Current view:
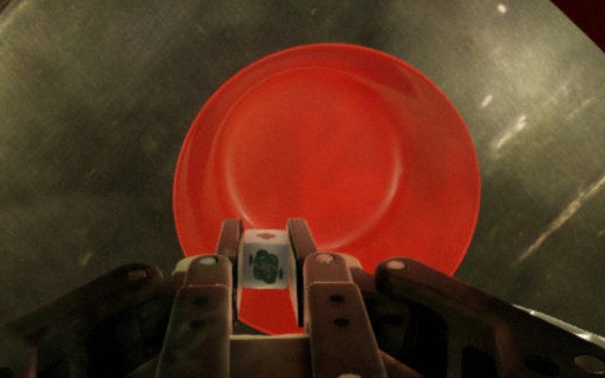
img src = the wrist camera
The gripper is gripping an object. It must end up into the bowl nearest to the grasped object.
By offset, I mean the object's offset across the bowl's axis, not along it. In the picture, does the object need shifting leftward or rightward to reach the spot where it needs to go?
It needs shifting rightward.
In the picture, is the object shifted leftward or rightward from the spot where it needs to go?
It's shifted leftward.
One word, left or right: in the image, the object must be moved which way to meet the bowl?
right
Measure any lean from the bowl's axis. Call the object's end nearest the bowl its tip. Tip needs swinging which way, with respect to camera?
Toward the camera.
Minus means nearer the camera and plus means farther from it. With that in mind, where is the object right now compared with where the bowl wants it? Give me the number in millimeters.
+12.8 mm
